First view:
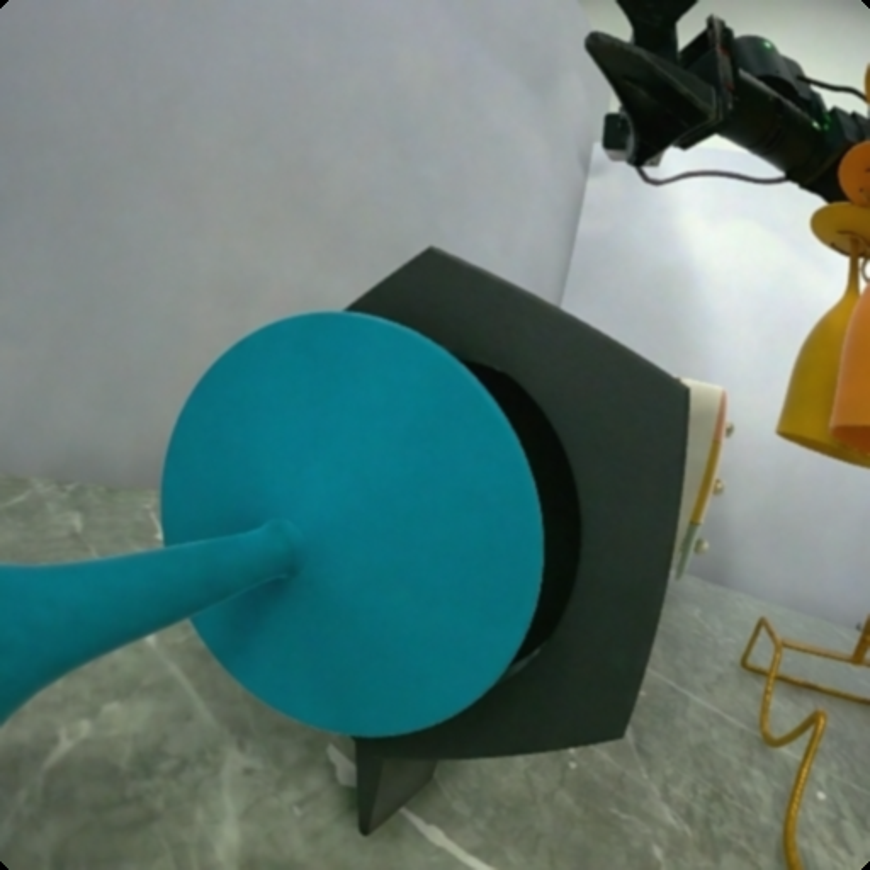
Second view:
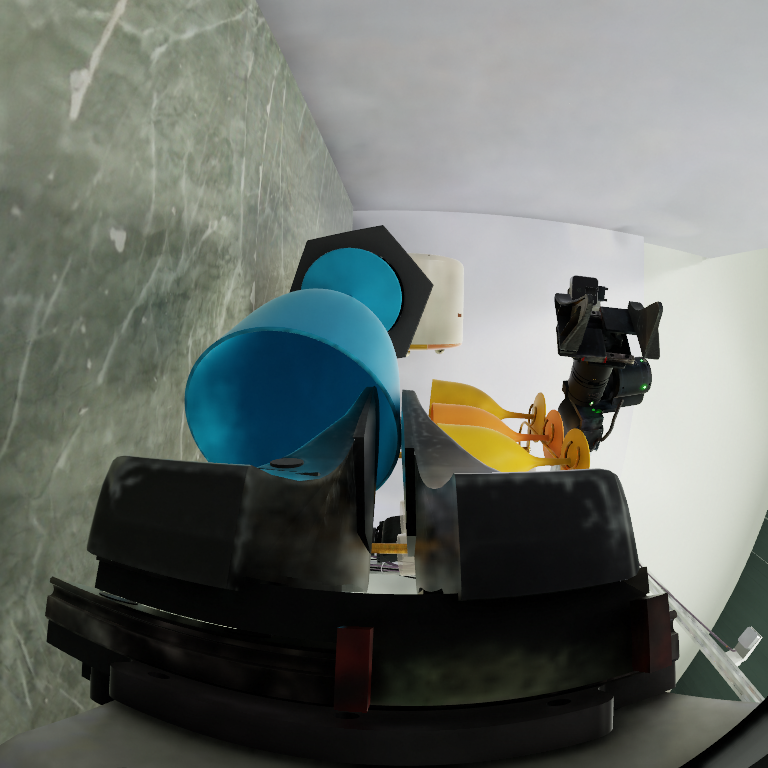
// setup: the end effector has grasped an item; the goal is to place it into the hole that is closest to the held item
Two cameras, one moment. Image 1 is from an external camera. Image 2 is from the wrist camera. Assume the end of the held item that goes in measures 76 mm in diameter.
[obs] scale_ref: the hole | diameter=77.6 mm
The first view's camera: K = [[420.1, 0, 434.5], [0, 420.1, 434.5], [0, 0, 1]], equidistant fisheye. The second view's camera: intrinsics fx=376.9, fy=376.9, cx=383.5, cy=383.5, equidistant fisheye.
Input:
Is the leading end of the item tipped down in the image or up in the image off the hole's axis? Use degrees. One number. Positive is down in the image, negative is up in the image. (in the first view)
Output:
-7.5
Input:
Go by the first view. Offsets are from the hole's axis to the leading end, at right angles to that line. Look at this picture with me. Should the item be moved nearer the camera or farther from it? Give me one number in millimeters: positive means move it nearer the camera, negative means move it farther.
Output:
+1 mm
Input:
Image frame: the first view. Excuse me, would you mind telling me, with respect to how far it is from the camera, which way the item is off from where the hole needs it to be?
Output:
Too far from the camera
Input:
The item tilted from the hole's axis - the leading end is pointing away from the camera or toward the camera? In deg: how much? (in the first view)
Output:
away, 13.7 deg
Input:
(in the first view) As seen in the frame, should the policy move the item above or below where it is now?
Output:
Above
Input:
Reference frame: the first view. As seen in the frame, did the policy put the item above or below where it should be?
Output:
Below
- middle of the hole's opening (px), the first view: (391, 526)
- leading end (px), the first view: (308, 539)
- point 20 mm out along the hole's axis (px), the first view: (322, 534)
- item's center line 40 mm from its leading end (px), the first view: (97, 608)
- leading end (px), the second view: (350, 297)
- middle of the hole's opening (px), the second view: (356, 297)
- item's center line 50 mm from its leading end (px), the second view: (338, 320)
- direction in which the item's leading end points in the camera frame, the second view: [0.07, -0.50, 0.86]
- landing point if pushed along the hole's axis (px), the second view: (354, 296)
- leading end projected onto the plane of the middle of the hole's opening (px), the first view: (387, 530)
